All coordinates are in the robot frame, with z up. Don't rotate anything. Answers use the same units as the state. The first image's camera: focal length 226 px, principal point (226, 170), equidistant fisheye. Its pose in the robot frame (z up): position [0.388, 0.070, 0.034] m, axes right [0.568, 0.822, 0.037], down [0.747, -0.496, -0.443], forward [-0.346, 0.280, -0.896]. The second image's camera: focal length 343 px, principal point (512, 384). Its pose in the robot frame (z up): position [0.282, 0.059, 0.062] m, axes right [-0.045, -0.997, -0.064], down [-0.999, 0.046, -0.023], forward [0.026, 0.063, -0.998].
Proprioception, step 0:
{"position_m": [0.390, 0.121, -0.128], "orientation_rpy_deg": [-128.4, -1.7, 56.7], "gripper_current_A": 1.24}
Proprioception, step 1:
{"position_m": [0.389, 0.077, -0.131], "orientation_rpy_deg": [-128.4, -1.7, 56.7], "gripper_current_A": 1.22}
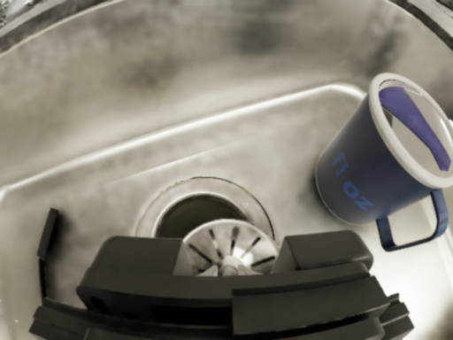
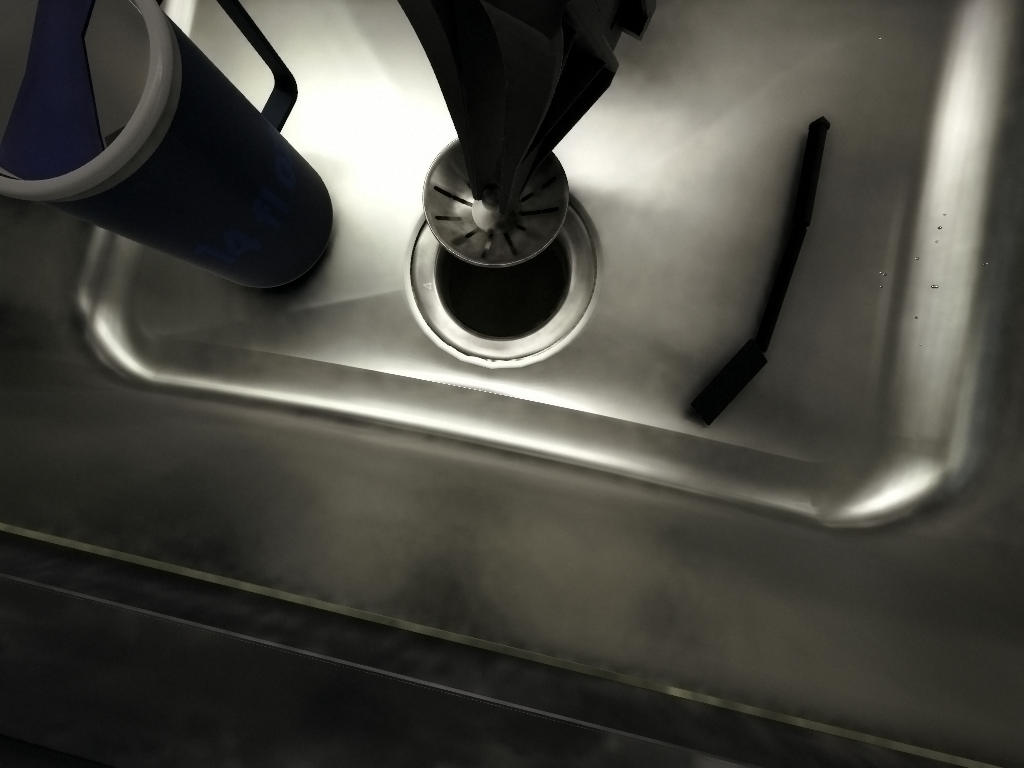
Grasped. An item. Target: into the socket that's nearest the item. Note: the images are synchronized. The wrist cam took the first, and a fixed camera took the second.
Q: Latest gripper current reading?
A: 1.22 A
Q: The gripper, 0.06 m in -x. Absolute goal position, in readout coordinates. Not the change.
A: [0.329, 0.077, -0.131]
